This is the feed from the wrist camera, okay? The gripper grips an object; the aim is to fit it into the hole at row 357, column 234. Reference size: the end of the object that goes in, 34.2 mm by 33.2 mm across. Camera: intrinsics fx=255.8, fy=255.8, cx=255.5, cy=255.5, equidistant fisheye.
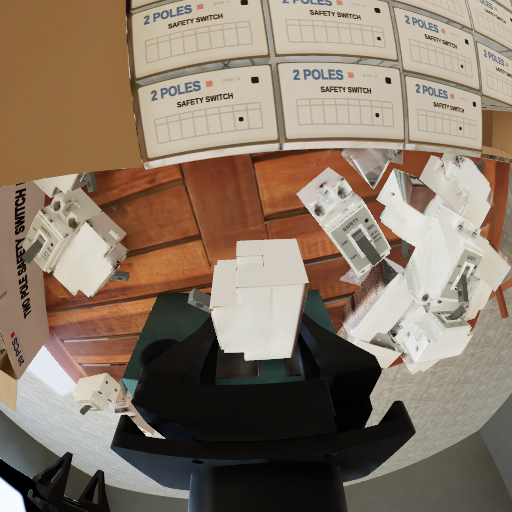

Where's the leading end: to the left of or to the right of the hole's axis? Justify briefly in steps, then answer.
Leading end at (267, 339), hole at (234, 357)
Gap along the axis ≈ 8.9 mm
Pushed straight in, it lands at (267, 347)
Its miss has a component of 33.2 px to the right
Scale that way ≈ 1.37 px/mm
Offset = 33.2 / 1.37 = 24.2 mm
Answer: Right

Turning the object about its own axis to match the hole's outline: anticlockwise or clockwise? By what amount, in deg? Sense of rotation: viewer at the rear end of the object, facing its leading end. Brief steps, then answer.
Across its leading end, its midline runs from (244, 340) to (290, 337)
Matched to the hole, that would run from (244, 340) to (290, 337)
So it's rolled about 0°
Answer: 0°

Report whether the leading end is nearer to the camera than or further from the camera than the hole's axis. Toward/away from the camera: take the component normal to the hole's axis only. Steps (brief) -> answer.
Leading end at (267, 339), hole at (234, 357)
Gap along the axis ≈ 8.9 mm
Pushed straight in, it lands at (267, 347)
Its miss has a component of 9.6 px further from the camera
Scale that way ≈ 1.0 px/mm
Offset = 9.6 / 1.0 = 9.6 mm
Answer: Further

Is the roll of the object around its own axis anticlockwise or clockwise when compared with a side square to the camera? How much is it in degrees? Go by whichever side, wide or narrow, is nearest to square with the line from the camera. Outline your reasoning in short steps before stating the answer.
Across its leading end, its midline runs from (244, 340) to (290, 337)
Square to the camera, that would run from (244, 338) to (290, 339)
So it's rolled about 5° anticlockwise
Answer: 5° anticlockwise

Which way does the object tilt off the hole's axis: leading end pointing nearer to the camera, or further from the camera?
Further

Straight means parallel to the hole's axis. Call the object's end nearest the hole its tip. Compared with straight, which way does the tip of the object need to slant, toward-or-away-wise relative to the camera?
Toward the camera

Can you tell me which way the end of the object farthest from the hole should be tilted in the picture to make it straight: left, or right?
Right

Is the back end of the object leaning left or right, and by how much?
Left, 2°

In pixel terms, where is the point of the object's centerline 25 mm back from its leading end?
(267, 320)

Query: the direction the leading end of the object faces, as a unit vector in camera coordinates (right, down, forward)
[0.03, 0.74, 0.68]

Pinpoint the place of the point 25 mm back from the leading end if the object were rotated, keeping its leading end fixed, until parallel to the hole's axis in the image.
(268, 312)
